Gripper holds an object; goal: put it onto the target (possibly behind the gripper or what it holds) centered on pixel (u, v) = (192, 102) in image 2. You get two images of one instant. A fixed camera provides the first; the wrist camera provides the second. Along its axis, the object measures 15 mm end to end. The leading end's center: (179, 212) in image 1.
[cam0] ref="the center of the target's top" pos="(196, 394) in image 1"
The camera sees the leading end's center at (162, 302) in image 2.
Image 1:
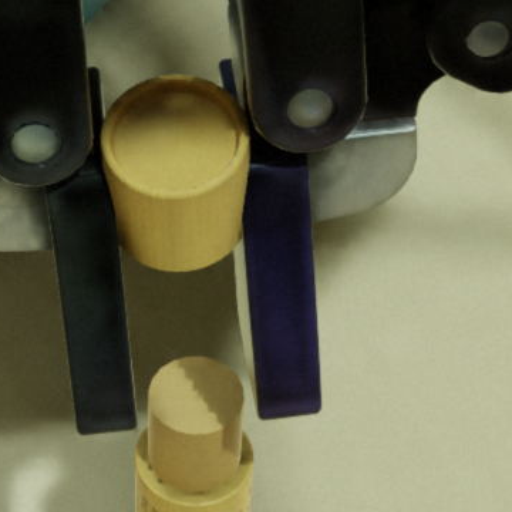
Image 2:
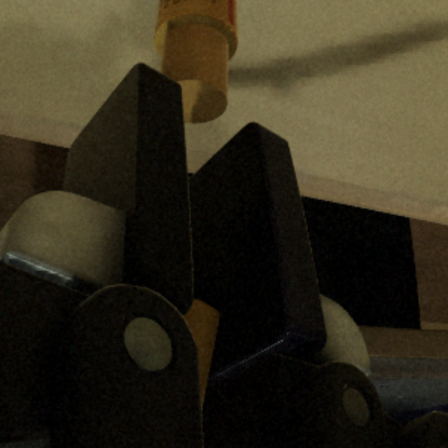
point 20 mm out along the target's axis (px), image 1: (200, 294)
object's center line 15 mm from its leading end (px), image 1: (174, 135)
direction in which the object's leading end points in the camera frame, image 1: [0.10, 0.47, 0.87]
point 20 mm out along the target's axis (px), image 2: (184, 212)
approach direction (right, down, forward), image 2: [0.08, -0.85, 0.52]
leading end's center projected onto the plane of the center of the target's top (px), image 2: (180, 95)
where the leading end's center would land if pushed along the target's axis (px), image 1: (174, 394)
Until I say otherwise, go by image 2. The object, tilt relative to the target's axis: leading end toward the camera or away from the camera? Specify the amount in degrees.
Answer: toward, 4 deg
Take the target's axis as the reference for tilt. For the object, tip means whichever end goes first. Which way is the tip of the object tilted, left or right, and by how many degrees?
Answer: Right, 7 degrees
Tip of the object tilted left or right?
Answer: Right
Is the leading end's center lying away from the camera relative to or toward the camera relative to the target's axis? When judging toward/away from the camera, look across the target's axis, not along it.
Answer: toward
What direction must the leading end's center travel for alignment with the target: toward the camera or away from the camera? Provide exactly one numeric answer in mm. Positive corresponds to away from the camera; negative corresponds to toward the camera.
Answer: 1.7
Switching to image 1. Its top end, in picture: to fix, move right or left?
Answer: right
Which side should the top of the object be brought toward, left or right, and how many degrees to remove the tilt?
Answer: Right, 2°
